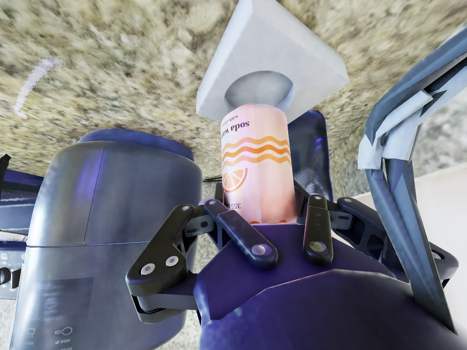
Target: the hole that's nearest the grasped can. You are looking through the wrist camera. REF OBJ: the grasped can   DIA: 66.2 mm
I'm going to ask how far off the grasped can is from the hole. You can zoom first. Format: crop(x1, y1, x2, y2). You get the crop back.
crop(120, 0, 410, 290)
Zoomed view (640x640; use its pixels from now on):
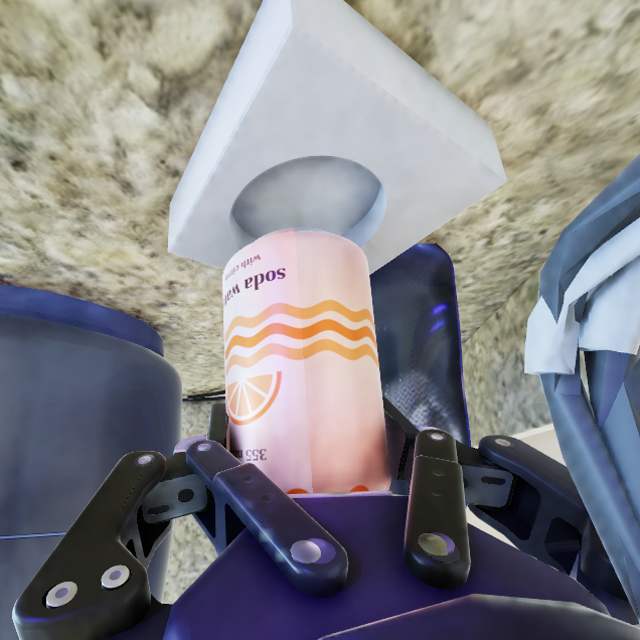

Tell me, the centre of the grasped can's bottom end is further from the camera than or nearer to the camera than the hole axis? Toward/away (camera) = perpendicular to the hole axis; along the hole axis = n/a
further

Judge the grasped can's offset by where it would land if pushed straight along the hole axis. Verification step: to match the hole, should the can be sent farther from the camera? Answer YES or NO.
NO

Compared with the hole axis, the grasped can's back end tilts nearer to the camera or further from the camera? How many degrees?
further, 7°

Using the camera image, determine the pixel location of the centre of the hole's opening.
(305, 224)

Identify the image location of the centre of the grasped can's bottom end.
(292, 256)

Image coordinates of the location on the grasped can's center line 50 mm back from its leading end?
(299, 359)

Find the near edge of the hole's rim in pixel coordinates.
(302, 157)

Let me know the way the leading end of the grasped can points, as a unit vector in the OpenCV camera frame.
[-0.04, -0.98, 0.18]

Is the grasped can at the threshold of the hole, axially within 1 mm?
no

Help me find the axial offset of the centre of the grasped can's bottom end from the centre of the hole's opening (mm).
12.6 mm

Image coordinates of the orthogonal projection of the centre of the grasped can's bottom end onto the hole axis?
(307, 247)

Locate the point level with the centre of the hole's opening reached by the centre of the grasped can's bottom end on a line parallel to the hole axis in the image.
(290, 234)

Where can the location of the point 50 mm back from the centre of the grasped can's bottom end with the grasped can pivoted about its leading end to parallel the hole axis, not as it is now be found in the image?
(299, 355)

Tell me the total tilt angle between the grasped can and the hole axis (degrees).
7°
